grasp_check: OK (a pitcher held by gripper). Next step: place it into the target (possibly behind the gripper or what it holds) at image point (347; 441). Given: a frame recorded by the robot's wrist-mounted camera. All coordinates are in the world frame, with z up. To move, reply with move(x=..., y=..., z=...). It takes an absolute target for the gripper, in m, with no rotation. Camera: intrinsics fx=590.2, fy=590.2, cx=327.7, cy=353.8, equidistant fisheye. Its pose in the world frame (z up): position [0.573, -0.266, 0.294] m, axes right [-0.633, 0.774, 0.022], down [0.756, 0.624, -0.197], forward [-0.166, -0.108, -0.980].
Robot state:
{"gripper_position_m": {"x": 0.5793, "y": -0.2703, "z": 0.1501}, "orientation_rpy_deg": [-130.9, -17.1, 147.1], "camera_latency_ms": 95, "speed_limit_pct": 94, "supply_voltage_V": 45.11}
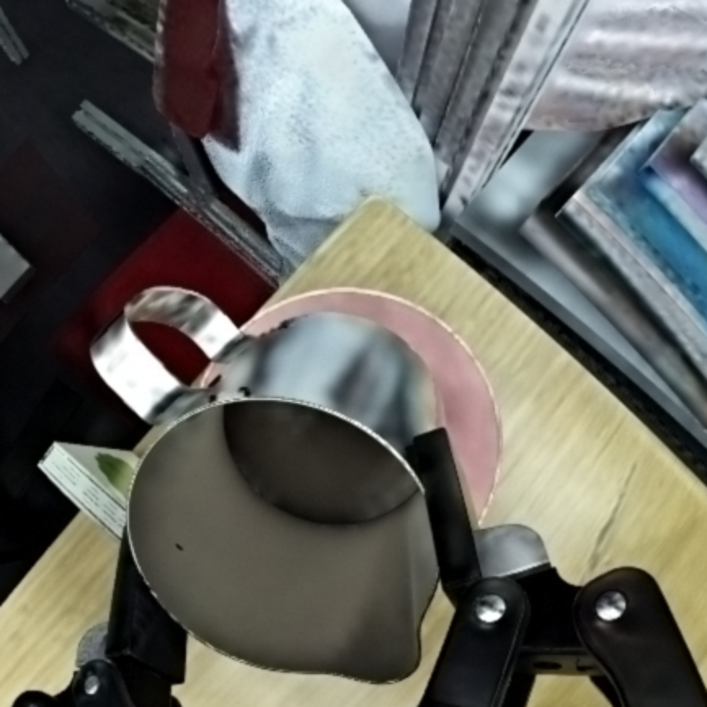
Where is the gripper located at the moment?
{"x": 0.5793, "y": -0.2703, "z": 0.1501}
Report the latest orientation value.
[-130.9, -17.1, 147.1]
